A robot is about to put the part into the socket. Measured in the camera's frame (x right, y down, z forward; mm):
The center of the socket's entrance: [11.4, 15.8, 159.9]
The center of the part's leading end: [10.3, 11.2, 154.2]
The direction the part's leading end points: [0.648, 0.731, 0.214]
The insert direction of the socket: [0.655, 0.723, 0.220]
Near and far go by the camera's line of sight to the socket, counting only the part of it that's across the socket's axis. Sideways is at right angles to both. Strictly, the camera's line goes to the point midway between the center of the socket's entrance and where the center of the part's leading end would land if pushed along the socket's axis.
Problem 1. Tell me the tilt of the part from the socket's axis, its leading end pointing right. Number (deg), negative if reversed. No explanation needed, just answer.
-1
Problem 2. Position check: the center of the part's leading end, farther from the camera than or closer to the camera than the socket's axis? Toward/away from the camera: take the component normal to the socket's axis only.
closer
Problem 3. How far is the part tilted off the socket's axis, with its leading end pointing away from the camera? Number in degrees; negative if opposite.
0
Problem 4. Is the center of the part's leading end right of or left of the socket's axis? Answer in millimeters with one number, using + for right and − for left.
+2.2
